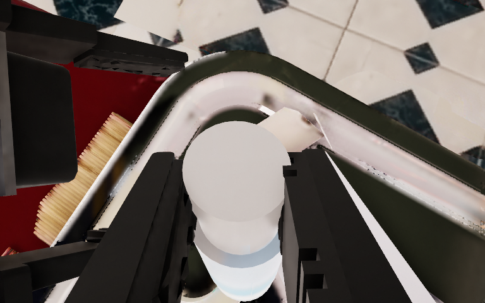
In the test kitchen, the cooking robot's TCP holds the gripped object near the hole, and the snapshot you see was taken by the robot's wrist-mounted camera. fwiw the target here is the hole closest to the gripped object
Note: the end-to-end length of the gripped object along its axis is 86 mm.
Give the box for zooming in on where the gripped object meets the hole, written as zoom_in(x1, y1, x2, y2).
zoom_in(130, 33, 400, 303)
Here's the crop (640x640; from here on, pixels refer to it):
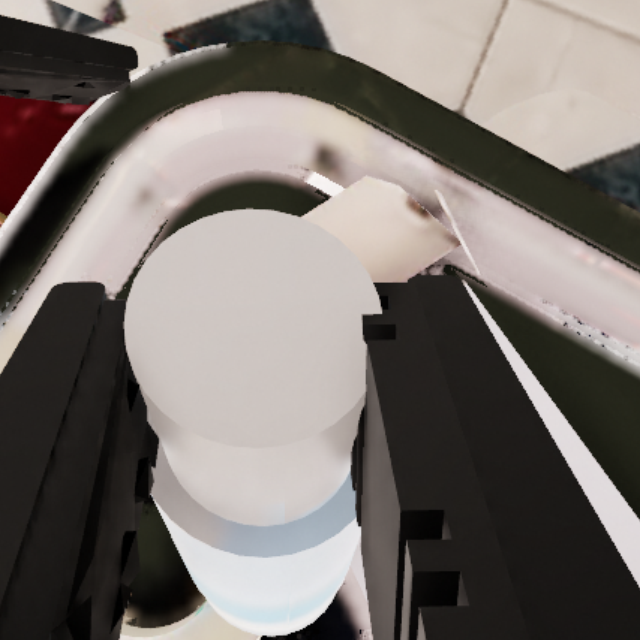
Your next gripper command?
Tilt the gripped object's tail end 4° to the right and 11° toward the bottom of the picture, pivoting on its leading end. Move the gripped object 19.1 mm to the left. Then slide it straight in.
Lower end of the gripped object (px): (268, 558)
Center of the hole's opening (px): (146, 550)
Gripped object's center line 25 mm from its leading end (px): (266, 521)
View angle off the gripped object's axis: 10°
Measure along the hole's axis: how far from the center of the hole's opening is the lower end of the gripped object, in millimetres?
Unclear from nearly end-on: probably 11 to 29 mm. A side view would settle it.
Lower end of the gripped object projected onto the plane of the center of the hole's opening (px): (260, 553)
